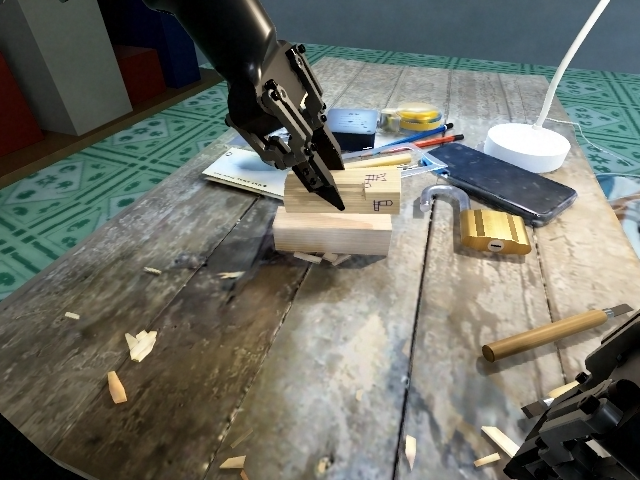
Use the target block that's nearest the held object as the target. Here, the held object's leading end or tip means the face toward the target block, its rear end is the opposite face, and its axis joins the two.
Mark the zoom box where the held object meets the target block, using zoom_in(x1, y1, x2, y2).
zoom_in(220, 90, 460, 330)
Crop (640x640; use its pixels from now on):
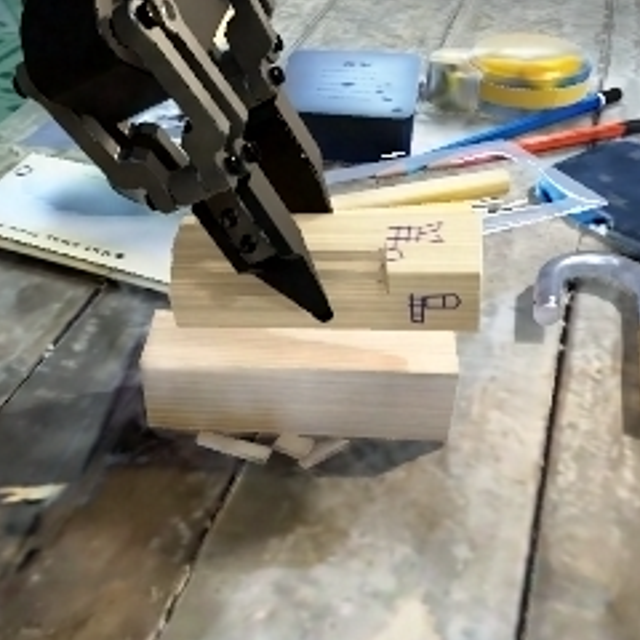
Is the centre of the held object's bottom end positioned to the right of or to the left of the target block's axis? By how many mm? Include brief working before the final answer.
Leading end at (328, 299), target block at (300, 339)
Gap along the axis ≈ 17.8 mm
Pushed straight on, it lands at (326, 342)
Its miss has a component of 26.5 px right
Scale that way ≈ 2.86 px/mm
Offset = 26.5 / 2.86 = 9.3 mm
Final answer: right, 9.3 mm
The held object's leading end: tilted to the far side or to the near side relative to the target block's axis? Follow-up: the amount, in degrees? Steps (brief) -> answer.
Leading end at (328, 299)
20 mm back along its center line: (322, 252)
If it were straight, that would be at (331, 247)
The difference has a component of 3.8 px to the near side
At about 1.6 px/mm, that's 3.8 / 1.6 = 2.4 mm
Its rear end leans asin(2.4 / 20) = 7° that way, so its leading end points to the far side
Final answer: far side, 7 deg
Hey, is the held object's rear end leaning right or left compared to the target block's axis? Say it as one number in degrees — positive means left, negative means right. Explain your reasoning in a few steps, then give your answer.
Leading end at (328, 299)
20 mm back along its center line: (322, 252)
If it were straight, that would be at (331, 247)
The difference has a component of 8.1 px left
At about 3.09 px/mm, that's 8.1 / 3.09 = 2.6 mm
Its rear end leans asin(2.6 / 20) = 7° that way, so its leading end points right
Final answer: 7
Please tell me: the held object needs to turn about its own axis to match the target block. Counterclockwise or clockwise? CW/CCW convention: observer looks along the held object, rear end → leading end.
counterclockwise
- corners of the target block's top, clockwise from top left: (153, 308), (452, 319), (460, 374), (139, 361)
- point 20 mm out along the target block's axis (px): (301, 291)
